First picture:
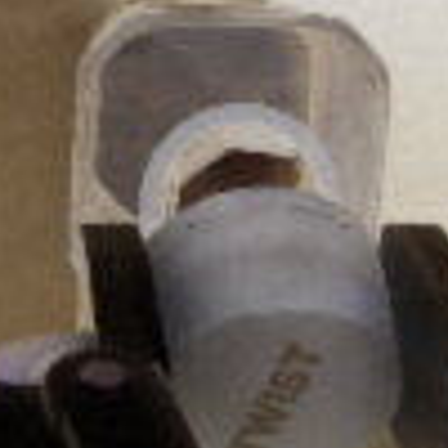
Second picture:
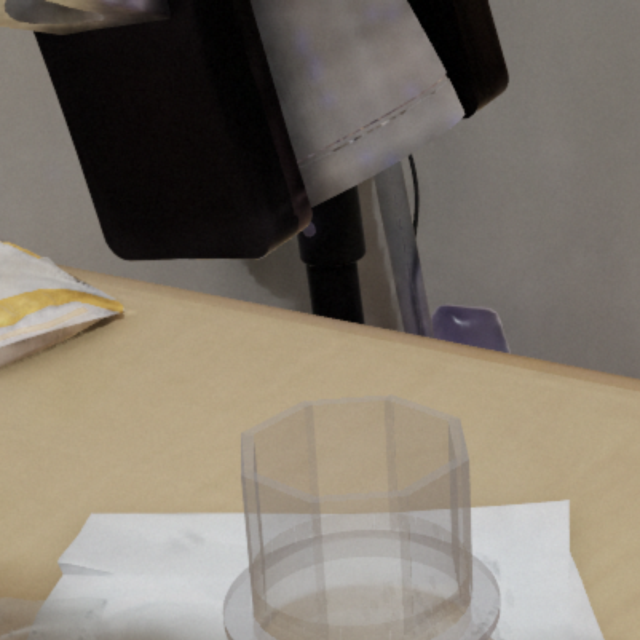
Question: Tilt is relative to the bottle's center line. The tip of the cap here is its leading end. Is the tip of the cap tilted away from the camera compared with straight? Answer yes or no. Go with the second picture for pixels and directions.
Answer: no
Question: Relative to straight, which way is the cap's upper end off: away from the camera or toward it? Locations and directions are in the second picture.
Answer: Its upper end is off away from the camera.
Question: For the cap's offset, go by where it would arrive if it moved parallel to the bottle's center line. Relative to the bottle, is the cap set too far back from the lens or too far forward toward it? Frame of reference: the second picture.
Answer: Too far back from the lens, 3 mm.
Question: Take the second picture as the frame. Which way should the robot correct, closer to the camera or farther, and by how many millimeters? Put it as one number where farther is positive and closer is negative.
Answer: -3 mm
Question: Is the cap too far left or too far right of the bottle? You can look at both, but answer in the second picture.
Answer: left
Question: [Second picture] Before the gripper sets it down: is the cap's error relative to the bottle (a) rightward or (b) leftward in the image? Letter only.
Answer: b
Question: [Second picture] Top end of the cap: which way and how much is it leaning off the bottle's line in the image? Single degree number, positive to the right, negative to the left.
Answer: -23.4°
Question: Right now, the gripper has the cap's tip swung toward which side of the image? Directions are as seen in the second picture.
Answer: Right
